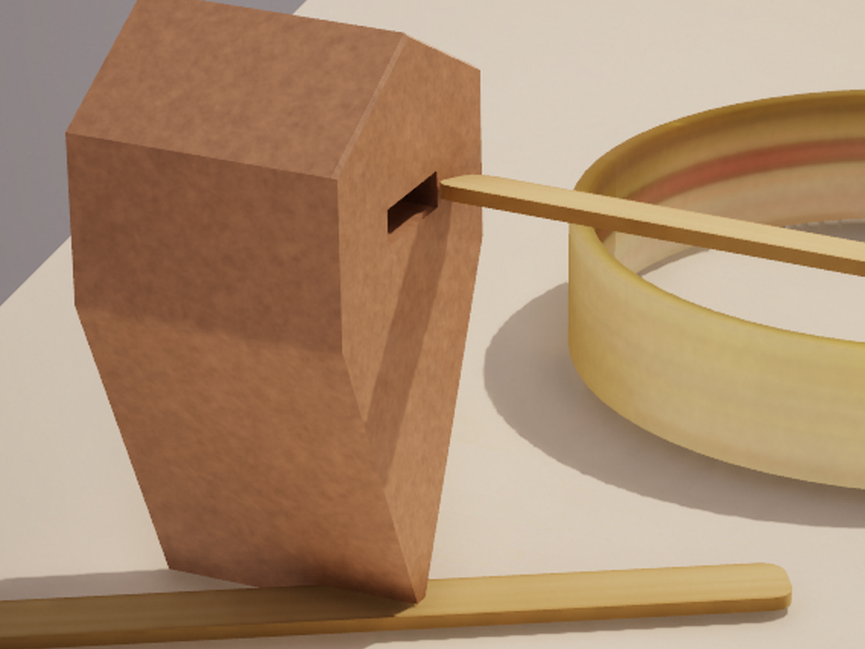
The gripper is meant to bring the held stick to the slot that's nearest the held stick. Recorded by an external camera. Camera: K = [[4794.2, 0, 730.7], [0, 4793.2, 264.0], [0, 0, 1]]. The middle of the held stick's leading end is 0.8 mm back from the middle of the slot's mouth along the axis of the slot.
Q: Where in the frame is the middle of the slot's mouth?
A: [412, 208]
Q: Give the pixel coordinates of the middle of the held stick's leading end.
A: [452, 184]
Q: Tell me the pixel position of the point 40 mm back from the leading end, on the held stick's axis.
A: [771, 242]
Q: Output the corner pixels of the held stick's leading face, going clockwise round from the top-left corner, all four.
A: [432, 182], [474, 172], [473, 187], [431, 197]
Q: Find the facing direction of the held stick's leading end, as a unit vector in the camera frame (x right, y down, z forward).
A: [-0.88, -0.16, 0.46]
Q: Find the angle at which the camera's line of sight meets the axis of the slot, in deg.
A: 65°
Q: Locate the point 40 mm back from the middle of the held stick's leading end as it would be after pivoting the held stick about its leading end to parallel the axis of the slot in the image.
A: [788, 242]
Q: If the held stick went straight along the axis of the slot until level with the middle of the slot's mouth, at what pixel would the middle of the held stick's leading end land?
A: [446, 183]
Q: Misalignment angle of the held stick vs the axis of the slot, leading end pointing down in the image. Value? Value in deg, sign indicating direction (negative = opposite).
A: 0
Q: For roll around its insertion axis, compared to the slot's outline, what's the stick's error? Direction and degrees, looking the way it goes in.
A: Clockwise 13°
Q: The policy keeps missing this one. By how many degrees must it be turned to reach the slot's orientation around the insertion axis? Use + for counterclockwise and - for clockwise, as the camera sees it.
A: 13°
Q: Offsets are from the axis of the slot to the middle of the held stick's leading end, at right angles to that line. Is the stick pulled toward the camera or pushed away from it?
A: pushed
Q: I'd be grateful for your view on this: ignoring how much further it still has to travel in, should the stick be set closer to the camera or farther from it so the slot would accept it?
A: closer
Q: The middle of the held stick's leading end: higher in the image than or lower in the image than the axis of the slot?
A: Higher
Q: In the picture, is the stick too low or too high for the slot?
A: It's too high in the picture.
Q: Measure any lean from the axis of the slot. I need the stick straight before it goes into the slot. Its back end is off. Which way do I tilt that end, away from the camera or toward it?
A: Away from the camera.
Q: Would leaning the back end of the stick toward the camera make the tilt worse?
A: Yes
